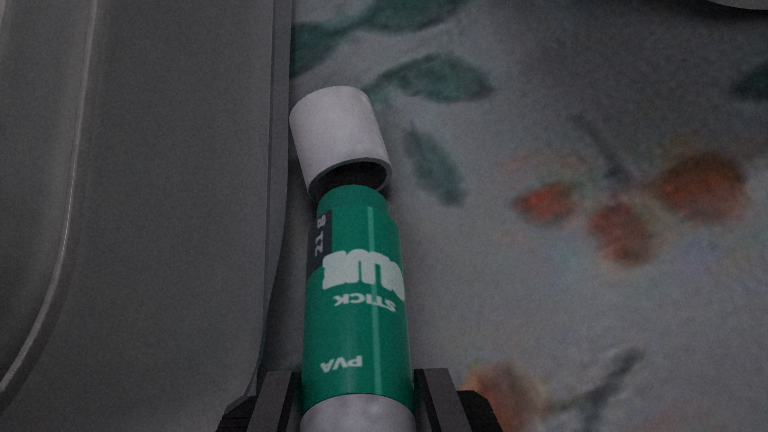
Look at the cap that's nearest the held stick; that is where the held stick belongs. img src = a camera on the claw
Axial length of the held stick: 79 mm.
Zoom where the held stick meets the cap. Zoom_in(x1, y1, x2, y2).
zoom_in(160, 42, 550, 432)
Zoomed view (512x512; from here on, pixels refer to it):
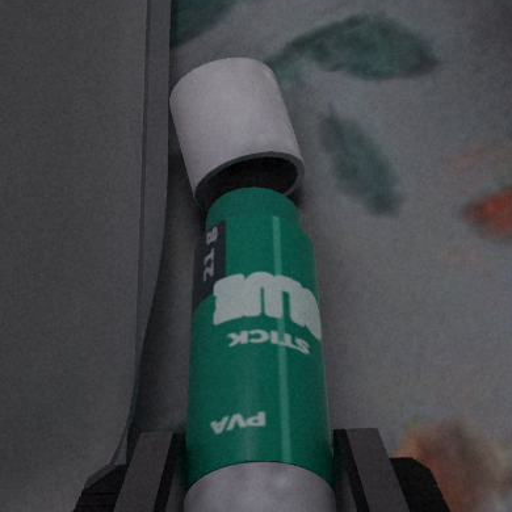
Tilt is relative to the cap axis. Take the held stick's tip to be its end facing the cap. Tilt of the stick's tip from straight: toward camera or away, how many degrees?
Away, 21°
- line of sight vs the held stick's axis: 43°
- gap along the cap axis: 8.9 mm
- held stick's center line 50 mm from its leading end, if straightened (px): [321, 456]
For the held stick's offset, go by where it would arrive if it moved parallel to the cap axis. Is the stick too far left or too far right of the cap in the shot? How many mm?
Left, 1.6 mm
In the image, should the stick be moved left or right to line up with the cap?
Right
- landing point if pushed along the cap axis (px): [242, 185]
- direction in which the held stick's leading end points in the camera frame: [-0.04, -0.69, 0.72]
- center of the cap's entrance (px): [250, 184]
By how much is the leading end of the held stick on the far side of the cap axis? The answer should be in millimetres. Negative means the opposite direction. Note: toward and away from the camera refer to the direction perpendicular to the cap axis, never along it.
-0.5
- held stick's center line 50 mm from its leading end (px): [257, 425]
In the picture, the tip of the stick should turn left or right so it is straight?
left
